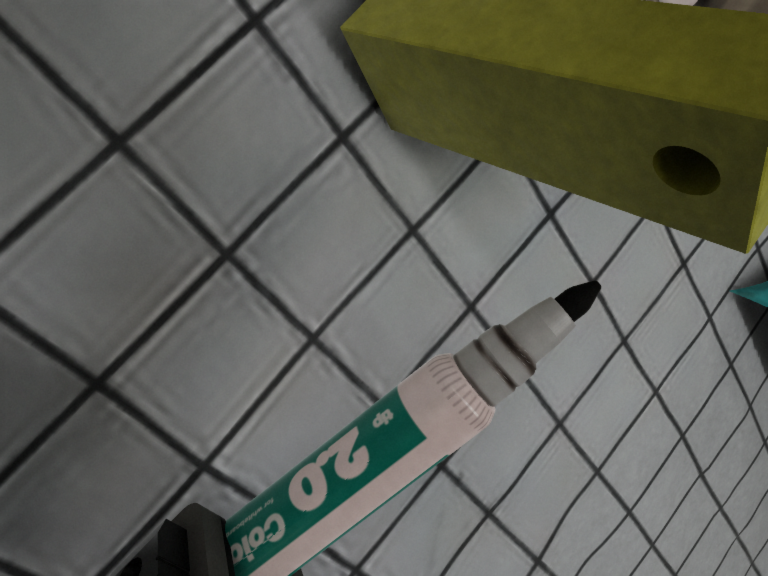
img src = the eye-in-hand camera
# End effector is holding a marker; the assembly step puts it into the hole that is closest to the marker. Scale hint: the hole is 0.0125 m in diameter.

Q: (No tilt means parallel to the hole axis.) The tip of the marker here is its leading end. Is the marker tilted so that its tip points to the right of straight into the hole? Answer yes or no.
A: yes
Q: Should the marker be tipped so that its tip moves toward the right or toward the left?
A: Its tip should move toward the left.
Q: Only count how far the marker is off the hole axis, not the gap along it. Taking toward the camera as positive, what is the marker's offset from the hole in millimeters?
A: -2.2 mm
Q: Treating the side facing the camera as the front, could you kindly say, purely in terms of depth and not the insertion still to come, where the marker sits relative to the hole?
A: Behind it
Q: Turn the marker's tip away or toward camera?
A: away
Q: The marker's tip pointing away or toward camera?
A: toward
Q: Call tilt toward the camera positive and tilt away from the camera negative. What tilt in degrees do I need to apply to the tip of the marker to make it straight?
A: -16°
